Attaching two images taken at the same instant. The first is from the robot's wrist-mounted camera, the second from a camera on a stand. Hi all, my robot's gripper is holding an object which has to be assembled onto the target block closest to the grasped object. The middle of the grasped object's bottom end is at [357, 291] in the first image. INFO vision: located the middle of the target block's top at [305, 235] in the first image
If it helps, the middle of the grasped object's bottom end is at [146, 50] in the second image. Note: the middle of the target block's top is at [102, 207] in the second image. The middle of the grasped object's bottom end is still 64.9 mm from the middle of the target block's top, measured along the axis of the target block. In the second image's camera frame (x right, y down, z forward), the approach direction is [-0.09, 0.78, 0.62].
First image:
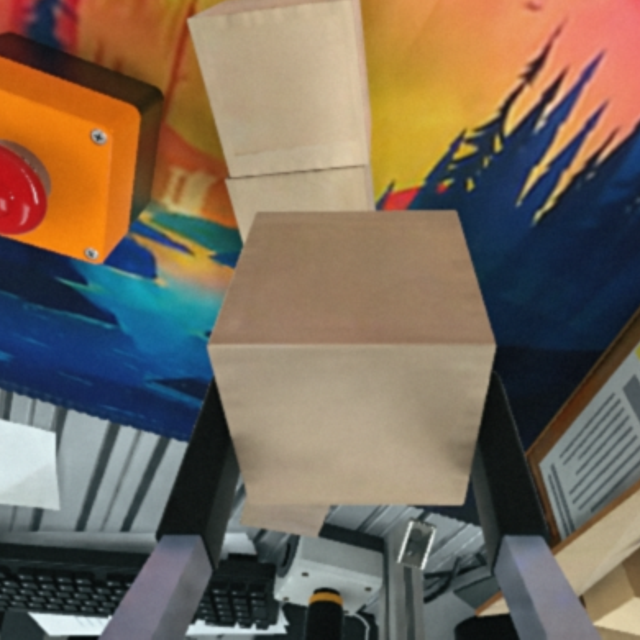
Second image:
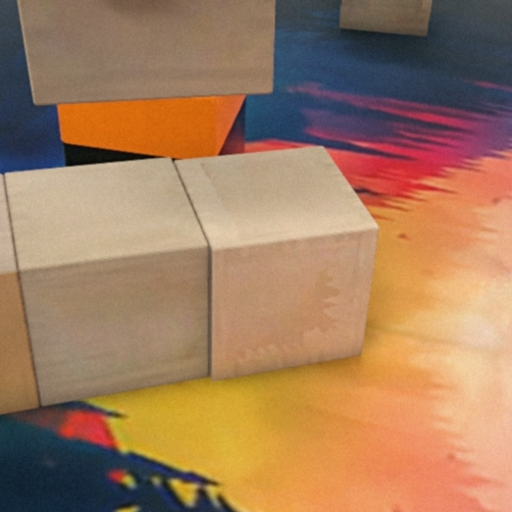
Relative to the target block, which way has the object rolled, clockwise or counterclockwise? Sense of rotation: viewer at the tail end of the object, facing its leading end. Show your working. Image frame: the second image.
Across its leading end, its midline runs from [34, 55] to [252, 46]
Matched to the target block, that would run from [34, 59] to [250, 42]
So it's rolled about 6° clockwise
Answer: Clockwise
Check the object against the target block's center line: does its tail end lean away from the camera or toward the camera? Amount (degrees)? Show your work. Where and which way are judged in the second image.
If it were straight, the object would be seen about 67° from end-on
It's seen about 66° from end-on
Its tail end leans 67 - 66 = 1° toward the camera, so its leading end points away from the camera
Answer: Toward, 1°
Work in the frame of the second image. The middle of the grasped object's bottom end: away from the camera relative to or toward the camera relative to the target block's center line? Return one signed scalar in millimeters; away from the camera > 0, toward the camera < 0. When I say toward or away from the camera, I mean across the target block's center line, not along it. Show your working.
The second image: leading end at [146, 50], target block at [102, 207]
The first image: leading end at [357, 291], target block at [305, 235]
Let g be the gap along the axis, d the offset away from the second image's camera, and s the offset to the right in the second image
s ≈ 16.0 mm
In the second image it looks 41.4 mm out along the axis: 0.85 g + 0.53 d - 0.02 s = 41.4
In the first image it looks 20.4 mm across the axis (right is positive): -0.97 d - 0.24 s = 20.4
Solving: g = 64.7 mm, d = -25.0 mm
Answer: -25.0
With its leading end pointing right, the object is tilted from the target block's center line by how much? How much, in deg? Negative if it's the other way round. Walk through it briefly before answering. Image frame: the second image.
Leading end at [146, 50]
10 mm back along its center line: [143, 14]
If it were straight, that would be at [144, 14]
The difference has a component of 0.9 px left
At about 3.85 px/mm, that's 0.9 / 3.85 = 0.2 mm
Its tail end leans asin(0.2 / 10) = 1° that way, so its leading end points right
Answer: 1
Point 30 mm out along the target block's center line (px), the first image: [297, 272]
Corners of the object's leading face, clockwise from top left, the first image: [255, 210], [457, 209], [440, 356], [278, 357]
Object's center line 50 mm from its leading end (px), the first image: [354, 410]
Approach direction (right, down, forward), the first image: [0.03, -0.60, 0.80]
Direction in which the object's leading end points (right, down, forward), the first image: [0.01, -0.62, 0.78]
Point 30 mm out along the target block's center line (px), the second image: [95, 125]
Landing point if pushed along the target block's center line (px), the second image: [155, 247]
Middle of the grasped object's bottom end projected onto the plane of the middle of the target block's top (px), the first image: [362, 204]
